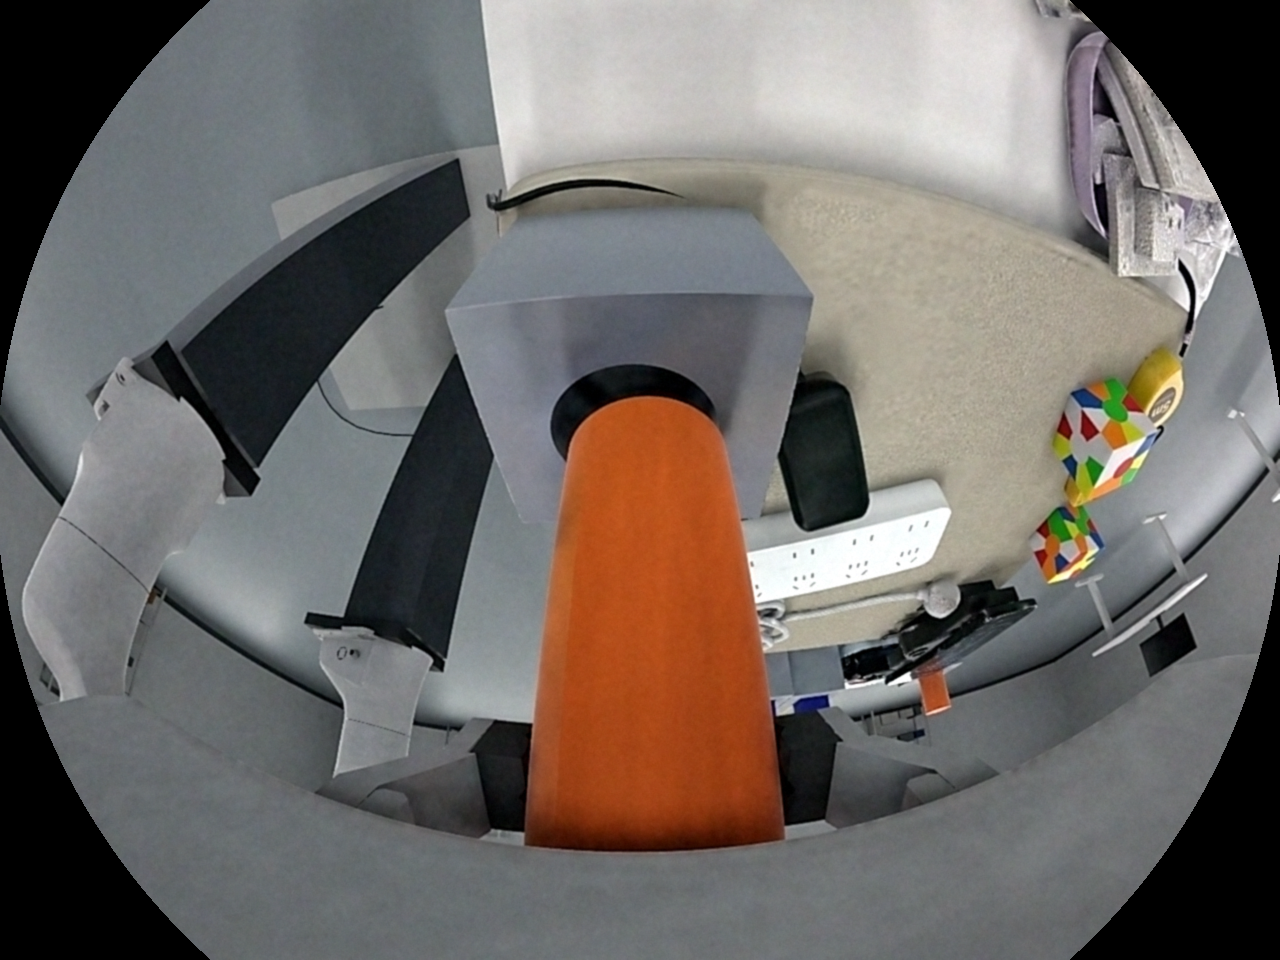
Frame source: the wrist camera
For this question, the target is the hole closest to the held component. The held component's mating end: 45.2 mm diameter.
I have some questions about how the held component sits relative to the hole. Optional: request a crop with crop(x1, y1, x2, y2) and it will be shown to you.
crop(410, 240, 1130, 960)
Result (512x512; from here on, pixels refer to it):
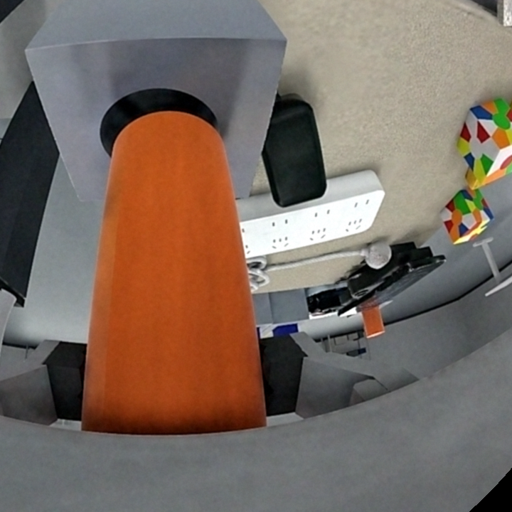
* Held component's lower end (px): (168, 156)
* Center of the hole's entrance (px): (159, 137)
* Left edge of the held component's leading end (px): (113, 156)
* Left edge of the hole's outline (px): (99, 138)
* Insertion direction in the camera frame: [-0.01, -0.76, 0.66]
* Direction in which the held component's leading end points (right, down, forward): [0.00, -0.71, 0.70]
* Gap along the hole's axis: 7 mm
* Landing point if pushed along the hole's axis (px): (168, 144)
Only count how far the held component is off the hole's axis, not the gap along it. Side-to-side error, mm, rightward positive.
4 mm
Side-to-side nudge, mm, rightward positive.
-4 mm
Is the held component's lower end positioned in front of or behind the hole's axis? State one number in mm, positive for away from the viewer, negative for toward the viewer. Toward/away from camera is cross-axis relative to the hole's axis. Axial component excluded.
4
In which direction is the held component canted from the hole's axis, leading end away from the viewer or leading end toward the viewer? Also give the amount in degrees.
Away, 3.6°
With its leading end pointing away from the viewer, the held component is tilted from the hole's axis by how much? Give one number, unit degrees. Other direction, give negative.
3.6
